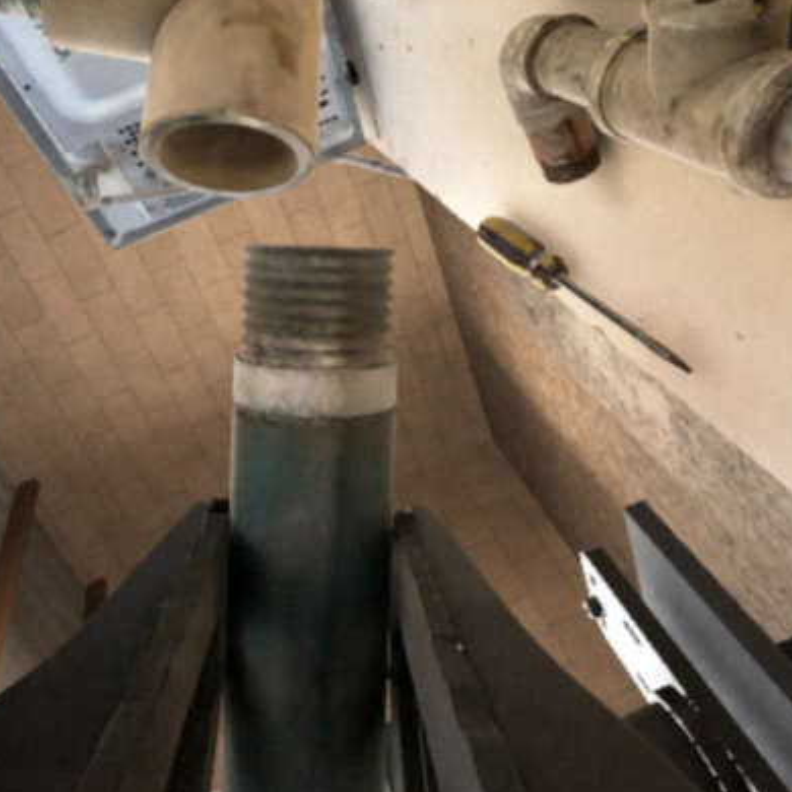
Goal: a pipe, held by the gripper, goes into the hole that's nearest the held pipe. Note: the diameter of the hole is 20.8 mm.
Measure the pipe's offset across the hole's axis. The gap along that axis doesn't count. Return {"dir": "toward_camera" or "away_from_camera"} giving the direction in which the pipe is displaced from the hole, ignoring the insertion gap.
{"dir": "toward_camera"}

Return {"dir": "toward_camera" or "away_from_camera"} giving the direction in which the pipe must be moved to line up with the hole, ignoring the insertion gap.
{"dir": "away_from_camera"}

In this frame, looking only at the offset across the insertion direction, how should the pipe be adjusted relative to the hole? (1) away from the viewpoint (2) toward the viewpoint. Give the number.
1

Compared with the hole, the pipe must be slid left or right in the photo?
Left

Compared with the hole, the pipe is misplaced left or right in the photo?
Right

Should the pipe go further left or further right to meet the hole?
left

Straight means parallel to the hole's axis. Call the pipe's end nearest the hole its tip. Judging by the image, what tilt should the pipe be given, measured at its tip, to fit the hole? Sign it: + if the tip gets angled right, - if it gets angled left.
2°

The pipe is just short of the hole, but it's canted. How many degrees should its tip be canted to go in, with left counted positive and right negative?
-2°

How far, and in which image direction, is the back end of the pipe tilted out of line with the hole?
2° to the right

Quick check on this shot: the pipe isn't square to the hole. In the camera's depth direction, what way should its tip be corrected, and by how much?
Away from the camera, 21°
